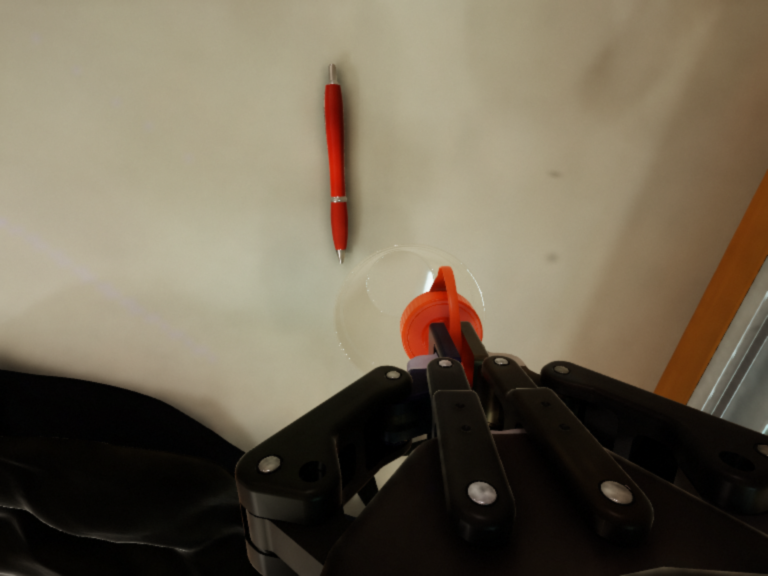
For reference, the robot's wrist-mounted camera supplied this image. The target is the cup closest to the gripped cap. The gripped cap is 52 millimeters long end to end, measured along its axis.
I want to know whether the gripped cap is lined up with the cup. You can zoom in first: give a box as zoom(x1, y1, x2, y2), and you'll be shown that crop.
zoom(190, 130, 530, 470)
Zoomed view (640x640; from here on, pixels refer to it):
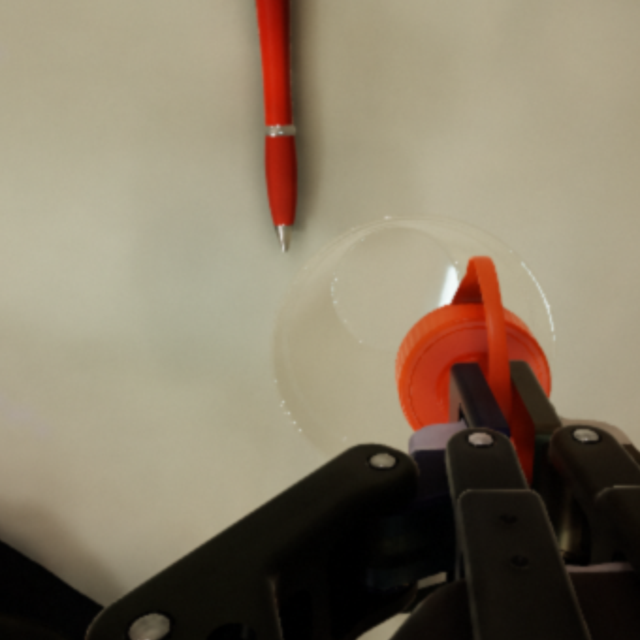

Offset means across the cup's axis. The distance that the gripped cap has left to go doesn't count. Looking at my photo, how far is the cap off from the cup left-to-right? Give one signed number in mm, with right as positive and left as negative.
+15 mm

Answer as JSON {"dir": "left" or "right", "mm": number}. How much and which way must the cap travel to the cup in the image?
{"dir": "left", "mm": 15}

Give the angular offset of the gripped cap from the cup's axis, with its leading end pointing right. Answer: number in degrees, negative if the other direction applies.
1

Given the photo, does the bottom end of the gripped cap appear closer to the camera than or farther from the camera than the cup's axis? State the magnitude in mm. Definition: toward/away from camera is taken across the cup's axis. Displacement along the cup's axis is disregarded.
2 mm closer

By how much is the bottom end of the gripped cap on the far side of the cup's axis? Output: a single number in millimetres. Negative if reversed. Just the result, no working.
-2

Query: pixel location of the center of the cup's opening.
[413, 357]

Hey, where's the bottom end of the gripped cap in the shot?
[468, 366]

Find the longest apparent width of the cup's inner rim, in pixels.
278

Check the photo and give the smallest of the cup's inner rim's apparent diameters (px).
256

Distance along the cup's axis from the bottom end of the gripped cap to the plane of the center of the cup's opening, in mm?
25 mm

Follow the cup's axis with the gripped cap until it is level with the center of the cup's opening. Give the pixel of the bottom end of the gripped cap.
[455, 337]
